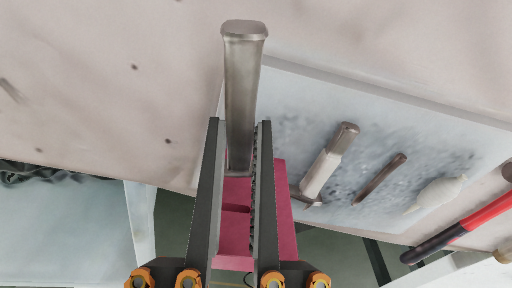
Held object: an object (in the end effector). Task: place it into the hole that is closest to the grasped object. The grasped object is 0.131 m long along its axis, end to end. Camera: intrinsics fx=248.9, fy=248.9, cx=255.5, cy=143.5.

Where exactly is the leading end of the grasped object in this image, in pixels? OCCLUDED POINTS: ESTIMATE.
[236, 187]
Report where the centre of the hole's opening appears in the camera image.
[231, 207]
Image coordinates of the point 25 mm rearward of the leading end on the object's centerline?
[236, 171]
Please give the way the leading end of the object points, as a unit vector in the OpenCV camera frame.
[-0.07, 0.58, 0.81]
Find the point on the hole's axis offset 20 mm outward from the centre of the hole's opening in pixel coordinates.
[237, 193]
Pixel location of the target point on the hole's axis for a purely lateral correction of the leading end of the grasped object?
[236, 197]
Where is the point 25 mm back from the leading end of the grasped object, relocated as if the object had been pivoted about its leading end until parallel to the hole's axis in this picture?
[244, 166]
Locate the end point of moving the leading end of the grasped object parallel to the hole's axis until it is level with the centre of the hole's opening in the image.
[232, 197]
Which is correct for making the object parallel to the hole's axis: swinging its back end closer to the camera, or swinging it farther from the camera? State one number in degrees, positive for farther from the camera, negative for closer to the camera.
14
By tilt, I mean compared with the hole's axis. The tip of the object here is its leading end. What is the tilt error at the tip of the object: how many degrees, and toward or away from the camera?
14° away from the camera
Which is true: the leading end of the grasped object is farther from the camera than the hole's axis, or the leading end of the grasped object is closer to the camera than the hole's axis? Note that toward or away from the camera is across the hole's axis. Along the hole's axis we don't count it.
farther
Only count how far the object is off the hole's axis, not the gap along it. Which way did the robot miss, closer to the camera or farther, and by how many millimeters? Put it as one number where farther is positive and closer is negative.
+8.8 mm
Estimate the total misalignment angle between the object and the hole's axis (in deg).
16
